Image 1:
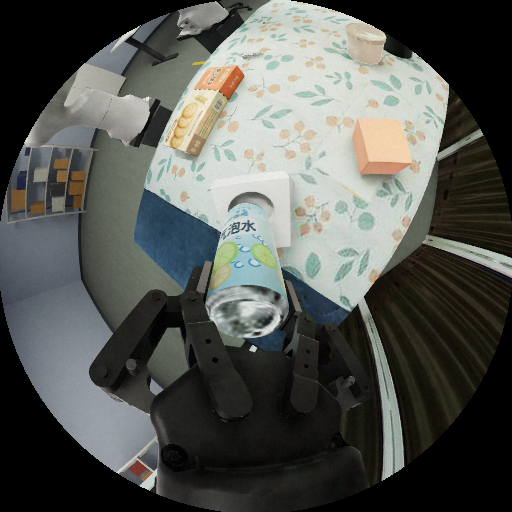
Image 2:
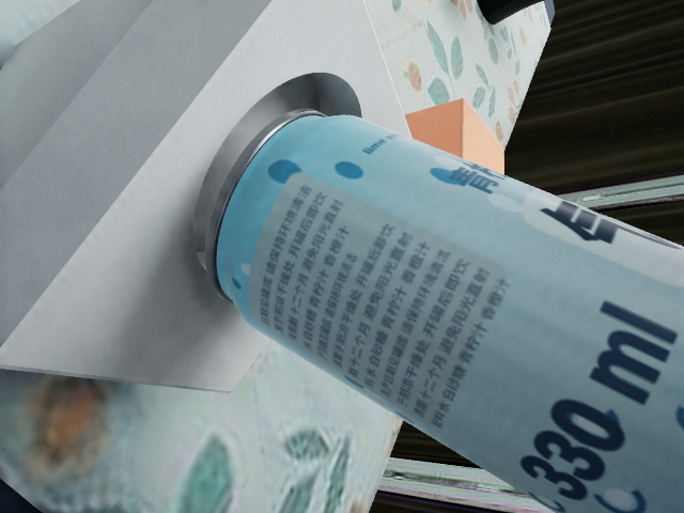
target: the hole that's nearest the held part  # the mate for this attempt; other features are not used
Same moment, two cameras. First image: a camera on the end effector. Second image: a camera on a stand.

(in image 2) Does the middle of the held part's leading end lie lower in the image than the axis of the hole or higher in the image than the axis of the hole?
lower

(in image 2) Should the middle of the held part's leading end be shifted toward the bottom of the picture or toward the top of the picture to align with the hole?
up

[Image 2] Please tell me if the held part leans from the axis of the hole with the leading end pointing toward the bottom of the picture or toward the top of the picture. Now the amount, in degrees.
7 degrees down

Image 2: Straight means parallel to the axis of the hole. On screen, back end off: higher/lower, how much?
Higher, 7°

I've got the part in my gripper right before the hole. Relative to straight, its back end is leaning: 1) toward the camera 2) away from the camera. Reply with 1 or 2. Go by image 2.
2

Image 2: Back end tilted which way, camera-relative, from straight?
Away from the camera.

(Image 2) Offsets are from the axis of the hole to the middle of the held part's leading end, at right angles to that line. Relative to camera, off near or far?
Near

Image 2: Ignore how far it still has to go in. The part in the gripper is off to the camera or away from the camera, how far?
To the camera, 7.2 mm.
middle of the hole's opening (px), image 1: (251,213)
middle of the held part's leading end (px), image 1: (246,220)
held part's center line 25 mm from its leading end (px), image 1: (246,229)
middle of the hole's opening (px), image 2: (287,186)
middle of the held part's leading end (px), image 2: (277,209)
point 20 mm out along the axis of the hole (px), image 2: (344,224)
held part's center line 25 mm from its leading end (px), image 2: (362,251)
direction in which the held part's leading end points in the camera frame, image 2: [-0.83, -0.43, 0.35]
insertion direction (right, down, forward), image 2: [-0.75, -0.53, 0.40]
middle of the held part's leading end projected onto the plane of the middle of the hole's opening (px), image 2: (261,197)
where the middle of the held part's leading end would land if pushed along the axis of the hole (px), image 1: (247,218)

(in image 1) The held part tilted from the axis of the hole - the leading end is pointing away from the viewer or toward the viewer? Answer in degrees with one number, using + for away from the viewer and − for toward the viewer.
8
